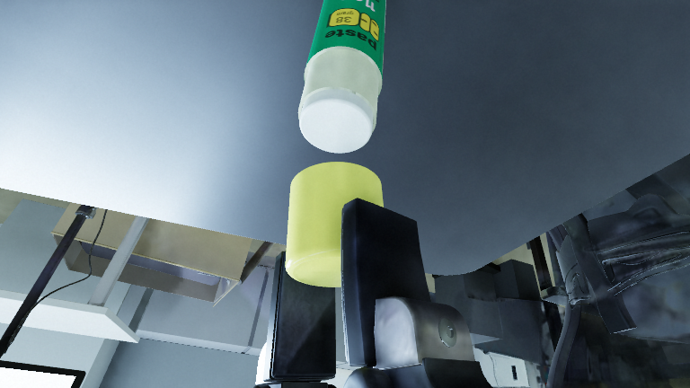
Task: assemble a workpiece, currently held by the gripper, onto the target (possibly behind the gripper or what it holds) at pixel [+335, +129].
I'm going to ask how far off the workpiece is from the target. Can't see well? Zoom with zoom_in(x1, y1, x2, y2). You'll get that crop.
zoom_in(170, 70, 430, 330)
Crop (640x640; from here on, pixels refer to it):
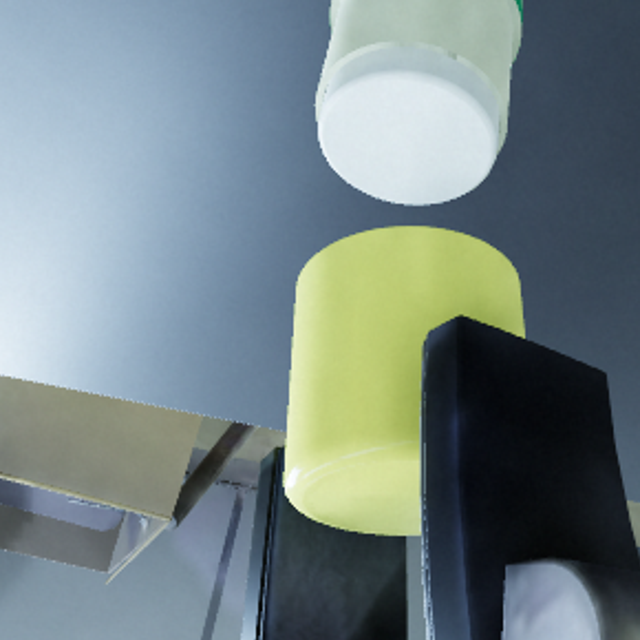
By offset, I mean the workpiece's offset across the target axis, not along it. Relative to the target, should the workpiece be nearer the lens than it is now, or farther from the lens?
Nearer
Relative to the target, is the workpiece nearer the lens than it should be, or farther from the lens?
Farther
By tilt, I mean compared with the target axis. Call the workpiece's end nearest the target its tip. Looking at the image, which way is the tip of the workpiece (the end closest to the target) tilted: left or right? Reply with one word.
left
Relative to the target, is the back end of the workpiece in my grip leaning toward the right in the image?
Yes
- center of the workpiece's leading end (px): x=408, y=294
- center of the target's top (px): x=406, y=147
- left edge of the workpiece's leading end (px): x=296, y=290
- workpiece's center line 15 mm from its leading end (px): x=410, y=392
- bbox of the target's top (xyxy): [317, 74, 497, 207]
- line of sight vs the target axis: 45°
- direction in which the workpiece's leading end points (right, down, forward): [-0.03, -0.84, 0.54]
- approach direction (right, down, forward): [0.10, -0.82, 0.56]
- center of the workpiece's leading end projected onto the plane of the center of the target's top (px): x=420, y=209
